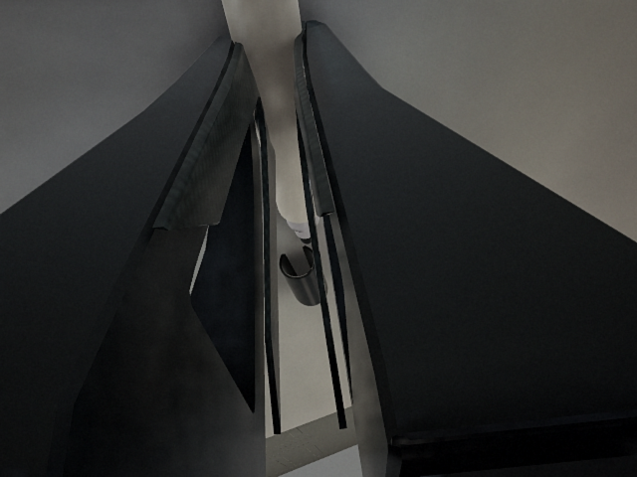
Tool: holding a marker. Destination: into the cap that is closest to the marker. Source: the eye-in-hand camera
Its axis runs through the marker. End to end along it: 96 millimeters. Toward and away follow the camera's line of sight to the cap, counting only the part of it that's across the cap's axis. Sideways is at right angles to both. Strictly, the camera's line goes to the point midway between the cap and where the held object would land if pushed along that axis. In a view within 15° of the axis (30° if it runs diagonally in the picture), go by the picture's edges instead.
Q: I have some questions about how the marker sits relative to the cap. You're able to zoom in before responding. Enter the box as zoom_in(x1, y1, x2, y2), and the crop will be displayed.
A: zoom_in(250, 170, 390, 310)
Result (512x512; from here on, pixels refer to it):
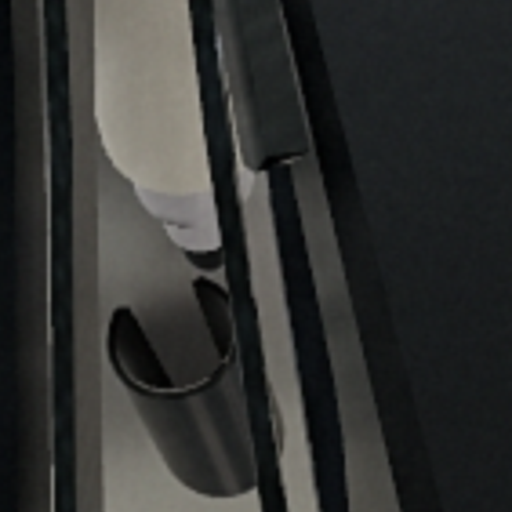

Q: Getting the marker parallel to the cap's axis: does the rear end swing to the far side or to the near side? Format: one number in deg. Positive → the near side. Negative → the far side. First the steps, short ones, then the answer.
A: Leading end at [212, 265]
30 mm back along its center line: [168, 42]
If it were straight, that would be at [121, 44]
The difference has a component of 15.6 px to the near side
At about 13.4 px/mm, that's 15.6 / 13.4 = 1.2 mm
Its rear end leans asin(1.2 / 30) = 2° that way, so its leading end points to the far side
Answer: -2

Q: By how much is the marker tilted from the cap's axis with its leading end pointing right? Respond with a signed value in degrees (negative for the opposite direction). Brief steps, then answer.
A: Leading end at [212, 265]
30 mm back along its center line: [168, 42]
If it were straight, that would be at [121, 44]
The difference has a component of 43.4 px right
At about 16.38 px/mm, that's 43.4 / 16.38 = 2.6 mm
Its rear end leans asin(2.6 / 30) = 5° that way, so its leading end points left
Answer: -5

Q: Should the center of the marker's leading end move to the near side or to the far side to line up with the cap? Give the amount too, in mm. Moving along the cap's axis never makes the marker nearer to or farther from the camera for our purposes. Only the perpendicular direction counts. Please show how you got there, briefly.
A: Leading end at [212, 265], cap at [173, 332]
Gap along the axis ≈ 2.9 mm
Pushed straight in, it lands at [219, 283]
Its miss has a component of 26.6 px to the far side
Scale that way ≈ 11.76 px/mm
Offset = 26.6 / 11.76 = 2.3 mm
Answer: Near side, 2.3 mm

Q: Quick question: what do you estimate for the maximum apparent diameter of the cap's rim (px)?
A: 121 px

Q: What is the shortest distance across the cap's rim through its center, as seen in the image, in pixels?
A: 106 px

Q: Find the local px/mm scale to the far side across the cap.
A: 11.9

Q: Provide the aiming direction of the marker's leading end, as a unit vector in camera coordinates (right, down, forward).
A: [0.07, 0.46, 0.88]

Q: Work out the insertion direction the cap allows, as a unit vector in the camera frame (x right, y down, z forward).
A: [0.17, 0.46, 0.87]

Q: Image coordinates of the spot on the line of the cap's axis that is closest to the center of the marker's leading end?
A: [165, 315]
